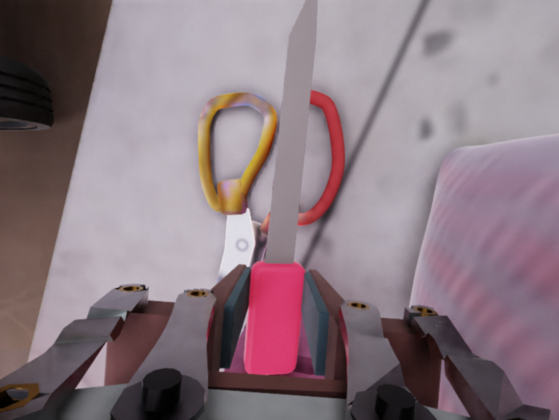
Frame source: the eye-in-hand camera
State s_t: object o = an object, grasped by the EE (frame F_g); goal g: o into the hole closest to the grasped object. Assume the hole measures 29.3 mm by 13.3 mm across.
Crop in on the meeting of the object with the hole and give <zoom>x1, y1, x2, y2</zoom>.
<zoom>110, 150, 380, 420</zoom>
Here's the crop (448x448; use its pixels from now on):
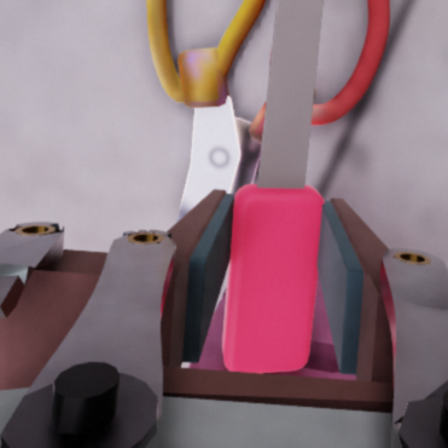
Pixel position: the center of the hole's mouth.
(298, 352)
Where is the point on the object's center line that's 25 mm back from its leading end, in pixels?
(271, 290)
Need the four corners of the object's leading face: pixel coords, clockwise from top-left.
(224, 356), (297, 351), (305, 372), (228, 378)
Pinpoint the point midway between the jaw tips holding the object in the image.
(275, 229)
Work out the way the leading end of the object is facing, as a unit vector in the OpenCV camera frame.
[-0.09, 0.99, 0.14]
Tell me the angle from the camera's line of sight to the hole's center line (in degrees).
52°
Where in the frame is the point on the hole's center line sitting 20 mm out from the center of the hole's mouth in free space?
(303, 297)
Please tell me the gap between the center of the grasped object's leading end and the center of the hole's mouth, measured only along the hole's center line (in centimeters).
0.1 cm
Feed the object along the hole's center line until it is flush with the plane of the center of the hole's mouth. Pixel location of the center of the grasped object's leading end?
(264, 367)
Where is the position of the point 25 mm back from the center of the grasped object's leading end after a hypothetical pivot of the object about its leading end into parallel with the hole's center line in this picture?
(270, 292)
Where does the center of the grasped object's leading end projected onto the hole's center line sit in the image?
(298, 349)
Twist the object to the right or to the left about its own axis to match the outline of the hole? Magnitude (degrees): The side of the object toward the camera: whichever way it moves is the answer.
Left, 21°
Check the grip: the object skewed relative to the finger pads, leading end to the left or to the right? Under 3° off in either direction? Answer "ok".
ok
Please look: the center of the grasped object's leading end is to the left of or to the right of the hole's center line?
Left
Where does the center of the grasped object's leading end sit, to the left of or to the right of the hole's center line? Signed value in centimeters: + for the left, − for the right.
1.1
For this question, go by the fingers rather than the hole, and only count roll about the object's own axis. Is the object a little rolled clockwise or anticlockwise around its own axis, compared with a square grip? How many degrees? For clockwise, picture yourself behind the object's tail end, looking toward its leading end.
Anticlockwise, 13°
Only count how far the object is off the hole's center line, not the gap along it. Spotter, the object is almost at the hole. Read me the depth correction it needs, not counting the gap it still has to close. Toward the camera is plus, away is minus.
-9 mm
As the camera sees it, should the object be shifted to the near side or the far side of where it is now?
the far side
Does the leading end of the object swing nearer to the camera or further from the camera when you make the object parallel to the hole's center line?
Further
